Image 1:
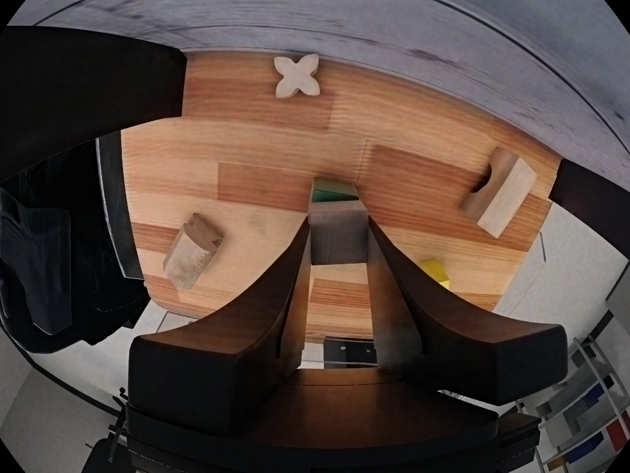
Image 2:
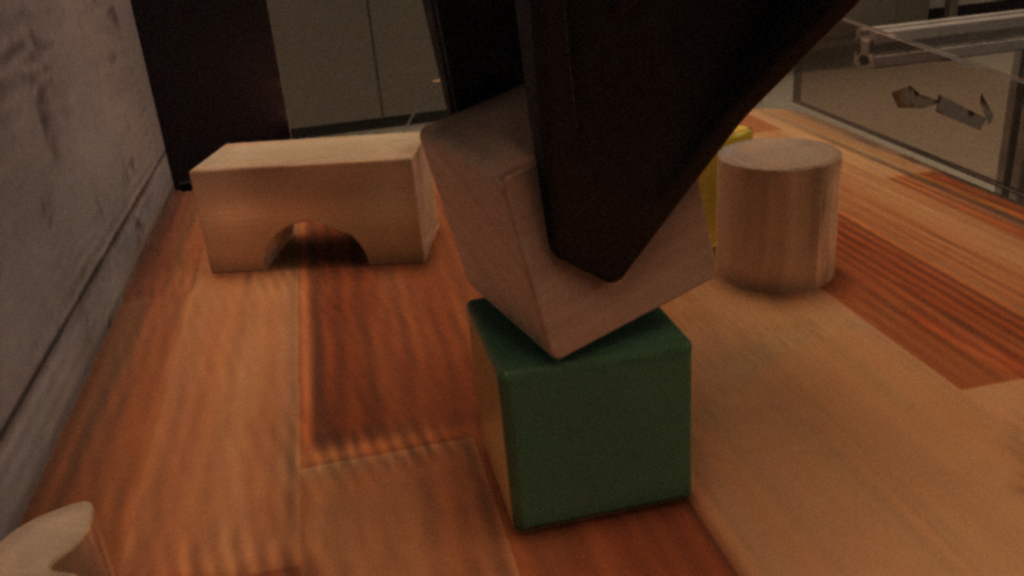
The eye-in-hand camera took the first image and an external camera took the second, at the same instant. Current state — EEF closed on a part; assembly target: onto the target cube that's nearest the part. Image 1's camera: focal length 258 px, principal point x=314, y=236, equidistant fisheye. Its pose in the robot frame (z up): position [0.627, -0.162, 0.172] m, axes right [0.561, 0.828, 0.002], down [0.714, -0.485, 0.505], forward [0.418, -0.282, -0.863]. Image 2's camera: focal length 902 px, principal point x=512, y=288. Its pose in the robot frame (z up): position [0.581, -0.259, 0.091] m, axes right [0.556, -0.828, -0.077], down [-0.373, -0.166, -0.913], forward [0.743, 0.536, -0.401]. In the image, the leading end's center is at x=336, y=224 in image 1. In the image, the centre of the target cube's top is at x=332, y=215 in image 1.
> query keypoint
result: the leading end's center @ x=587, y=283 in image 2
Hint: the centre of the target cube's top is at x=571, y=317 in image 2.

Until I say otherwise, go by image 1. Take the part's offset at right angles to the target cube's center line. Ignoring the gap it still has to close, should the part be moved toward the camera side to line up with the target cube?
Yes
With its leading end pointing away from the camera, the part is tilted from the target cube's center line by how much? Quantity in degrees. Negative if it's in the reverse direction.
12
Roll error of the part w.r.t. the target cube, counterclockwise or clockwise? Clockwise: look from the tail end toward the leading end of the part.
counterclockwise
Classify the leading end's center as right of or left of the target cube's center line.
right
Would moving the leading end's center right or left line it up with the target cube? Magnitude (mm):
left, 2 mm
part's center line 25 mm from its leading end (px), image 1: x=338, y=237
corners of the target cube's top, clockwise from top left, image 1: x=313, y=189, x=360, y=197, x=349, y=239, x=305, y=232
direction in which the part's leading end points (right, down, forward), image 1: [0.04, -0.31, 0.95]
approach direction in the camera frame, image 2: [0.08, 0.91, 0.40]
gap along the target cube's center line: 4 mm
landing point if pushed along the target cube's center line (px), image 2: x=588, y=305
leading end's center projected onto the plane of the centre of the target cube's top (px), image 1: x=336, y=221
